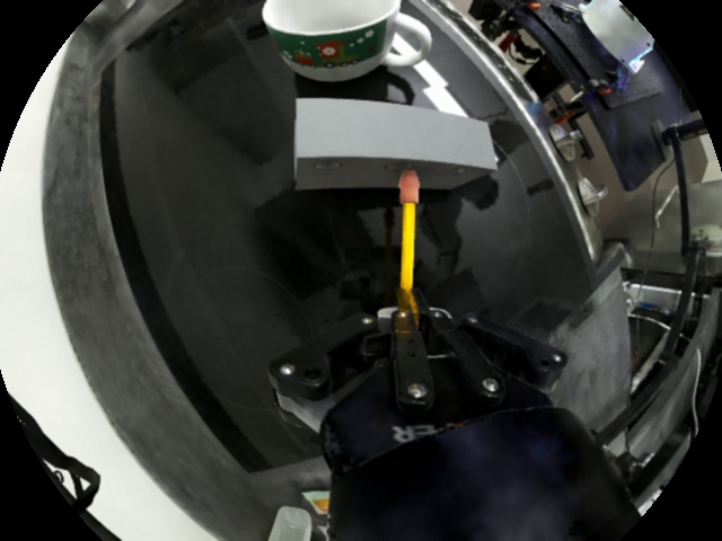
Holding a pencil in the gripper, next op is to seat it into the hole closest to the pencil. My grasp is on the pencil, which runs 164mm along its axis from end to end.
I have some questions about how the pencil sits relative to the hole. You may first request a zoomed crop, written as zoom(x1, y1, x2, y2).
zoom(340, 140, 460, 260)
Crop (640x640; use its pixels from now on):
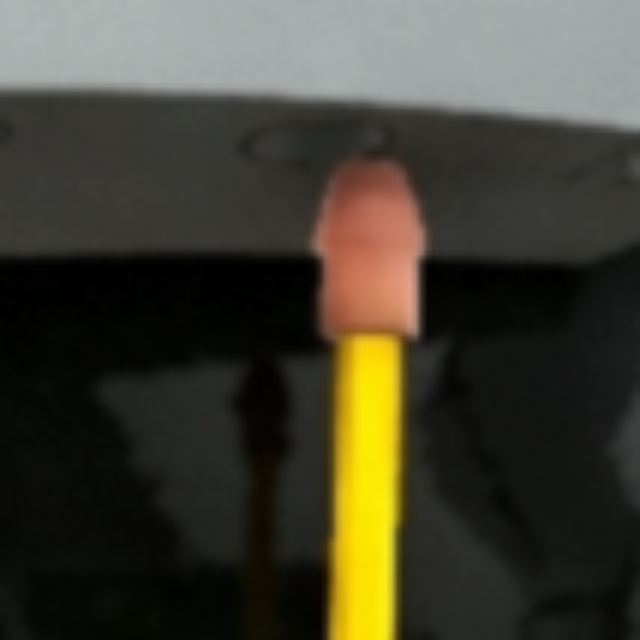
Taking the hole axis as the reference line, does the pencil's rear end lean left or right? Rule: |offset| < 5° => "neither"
left
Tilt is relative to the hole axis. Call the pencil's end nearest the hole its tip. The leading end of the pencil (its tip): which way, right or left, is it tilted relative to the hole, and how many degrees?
Right, 7°
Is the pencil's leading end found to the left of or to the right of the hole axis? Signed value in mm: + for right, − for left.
6.2
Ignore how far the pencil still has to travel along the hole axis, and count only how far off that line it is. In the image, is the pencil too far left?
No
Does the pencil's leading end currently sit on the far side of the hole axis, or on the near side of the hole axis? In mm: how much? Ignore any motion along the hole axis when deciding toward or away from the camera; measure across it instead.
Unclear from this view: somewhere between 4.0 mm to the near side and 6.0 mm to the far side. I'd look again from closer, or from another side.
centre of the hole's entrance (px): (317, 142)
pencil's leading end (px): (370, 163)
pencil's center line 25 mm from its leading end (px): (368, 359)
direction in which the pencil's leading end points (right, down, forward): [0.02, -0.99, -0.12]
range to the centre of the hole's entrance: 17.3 cm
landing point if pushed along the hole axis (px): (367, 144)
